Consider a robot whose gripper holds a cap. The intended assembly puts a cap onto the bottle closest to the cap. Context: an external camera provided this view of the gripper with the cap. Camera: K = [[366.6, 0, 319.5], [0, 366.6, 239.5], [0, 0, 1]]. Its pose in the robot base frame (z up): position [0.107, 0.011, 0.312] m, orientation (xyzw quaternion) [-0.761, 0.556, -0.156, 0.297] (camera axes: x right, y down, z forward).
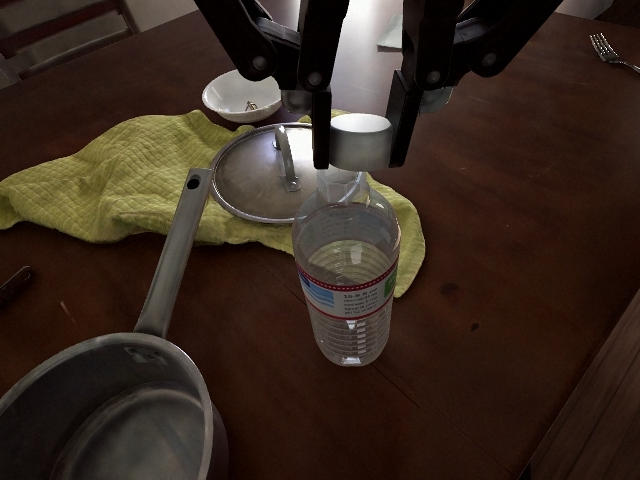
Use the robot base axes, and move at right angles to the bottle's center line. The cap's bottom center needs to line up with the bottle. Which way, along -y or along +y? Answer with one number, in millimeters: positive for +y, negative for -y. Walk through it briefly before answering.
Move right ≈ -8.2 mm, along [0.31, -0.95, 0.00]
Move farther from the camera ≈ 2.8 mm, along [0.95, 0.31, 0.00]
y: -8.2 × -0.95 + 2.8 × 0.31 = 8.7 mm
So: 8.7
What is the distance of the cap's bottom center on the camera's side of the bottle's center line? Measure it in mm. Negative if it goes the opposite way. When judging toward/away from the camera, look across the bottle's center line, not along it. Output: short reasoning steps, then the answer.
Bottom at (358, 158), bottle at (341, 169)
Gap along the axis ≈ 8.2 mm
Pushed straight on, it lands at (358, 172)
Its miss has a component of 3.8 px closer to the camera
Scale that way ≈ 1.37 px/mm
Offset = 3.8 / 1.37 = 2.8 mm
So: 2.8
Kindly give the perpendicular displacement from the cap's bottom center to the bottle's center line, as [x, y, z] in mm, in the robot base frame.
[0.1, 8.7, 0.0]
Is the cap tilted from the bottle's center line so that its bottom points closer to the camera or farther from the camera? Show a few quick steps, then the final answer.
If it were straight, the cap would be seen about 51° from end-on
It's seen about 68° from end-on
Its back end leans 68 - 51 = 17° farther from the camera, so its bottom points closer to the camera
So: closer
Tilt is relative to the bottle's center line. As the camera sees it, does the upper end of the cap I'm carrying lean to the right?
Yes
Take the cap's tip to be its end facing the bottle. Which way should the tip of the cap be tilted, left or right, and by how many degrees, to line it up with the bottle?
Right, 5 degrees
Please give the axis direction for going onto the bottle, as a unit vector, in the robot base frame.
[0.00, 0.00, -1.00]
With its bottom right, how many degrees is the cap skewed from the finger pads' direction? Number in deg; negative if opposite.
0
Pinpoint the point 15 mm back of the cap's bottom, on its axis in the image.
(360, 126)
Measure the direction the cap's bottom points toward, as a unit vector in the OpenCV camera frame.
[0.00, 0.82, 0.57]
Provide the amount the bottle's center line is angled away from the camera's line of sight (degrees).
50°
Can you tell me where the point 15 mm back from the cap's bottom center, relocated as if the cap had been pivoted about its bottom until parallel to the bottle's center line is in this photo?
(357, 130)
